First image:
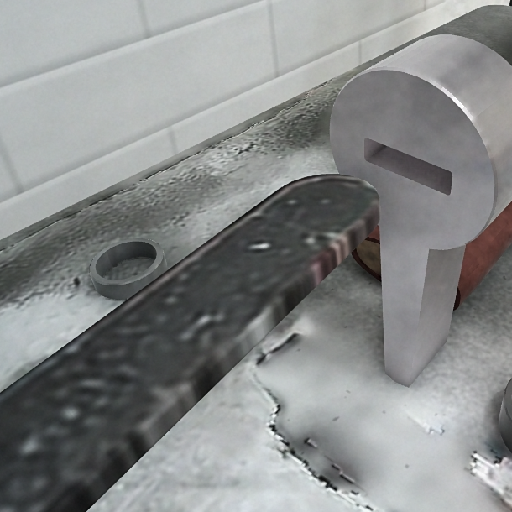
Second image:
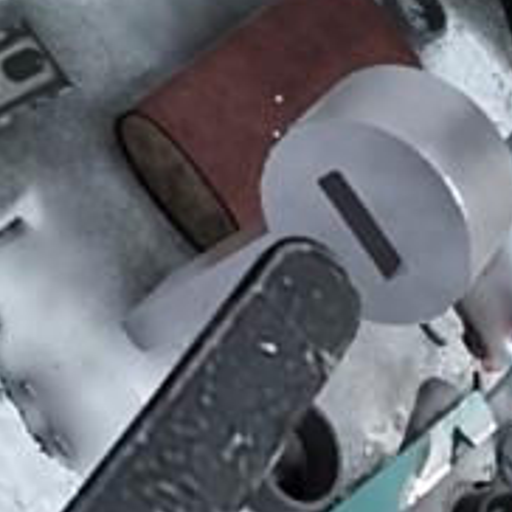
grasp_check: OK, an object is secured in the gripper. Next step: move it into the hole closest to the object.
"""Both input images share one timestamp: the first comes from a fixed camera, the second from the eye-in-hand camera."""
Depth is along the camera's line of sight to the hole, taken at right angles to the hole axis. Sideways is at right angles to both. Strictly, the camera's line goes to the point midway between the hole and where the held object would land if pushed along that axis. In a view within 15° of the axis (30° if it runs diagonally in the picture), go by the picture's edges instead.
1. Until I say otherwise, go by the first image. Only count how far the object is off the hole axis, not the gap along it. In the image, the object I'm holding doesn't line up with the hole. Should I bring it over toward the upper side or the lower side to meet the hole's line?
lower
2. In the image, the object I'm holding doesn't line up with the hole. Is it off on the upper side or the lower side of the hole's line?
upper
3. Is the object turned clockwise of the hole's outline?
No.
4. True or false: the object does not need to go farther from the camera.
False
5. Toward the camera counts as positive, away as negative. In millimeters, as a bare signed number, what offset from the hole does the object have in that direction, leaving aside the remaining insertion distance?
2.4
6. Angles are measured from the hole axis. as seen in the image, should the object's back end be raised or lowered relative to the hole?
it should be raised.
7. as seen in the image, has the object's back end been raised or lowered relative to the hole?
it's been lowered.
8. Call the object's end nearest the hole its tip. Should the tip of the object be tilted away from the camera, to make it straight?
No
